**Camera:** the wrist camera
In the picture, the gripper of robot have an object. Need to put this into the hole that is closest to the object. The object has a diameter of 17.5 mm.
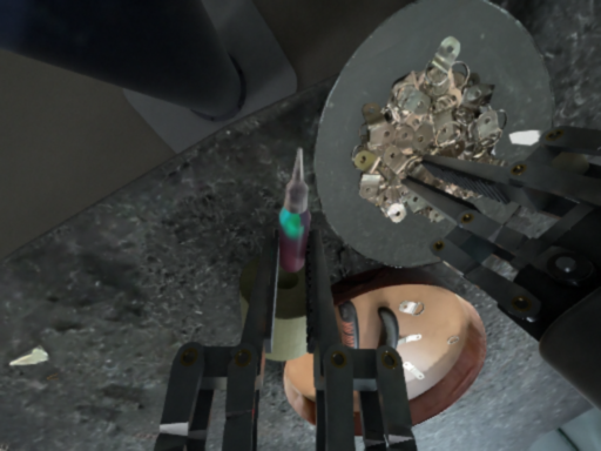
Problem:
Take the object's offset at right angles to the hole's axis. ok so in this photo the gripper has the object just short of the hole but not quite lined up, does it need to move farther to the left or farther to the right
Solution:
farther to the left
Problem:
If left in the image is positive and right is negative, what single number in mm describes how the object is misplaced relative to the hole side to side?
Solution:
-3.2 mm
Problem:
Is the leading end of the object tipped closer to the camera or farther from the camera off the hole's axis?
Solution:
farther
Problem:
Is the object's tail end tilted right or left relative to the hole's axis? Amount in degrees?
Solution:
0°
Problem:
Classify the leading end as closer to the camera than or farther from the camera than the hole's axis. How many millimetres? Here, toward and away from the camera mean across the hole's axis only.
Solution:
closer, 2.0 mm
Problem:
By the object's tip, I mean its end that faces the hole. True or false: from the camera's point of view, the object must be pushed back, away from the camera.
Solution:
True
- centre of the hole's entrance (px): [285, 278]
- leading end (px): [291, 262]
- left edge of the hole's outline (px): [272, 278]
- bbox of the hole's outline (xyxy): [272, 269, 298, 289]
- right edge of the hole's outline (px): [298, 279]
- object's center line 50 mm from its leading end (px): [295, 207]
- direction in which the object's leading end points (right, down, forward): [-0.07, 0.70, 0.71]
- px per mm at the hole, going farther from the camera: 1.0
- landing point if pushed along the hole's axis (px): [289, 281]
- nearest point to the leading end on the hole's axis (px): [286, 260]
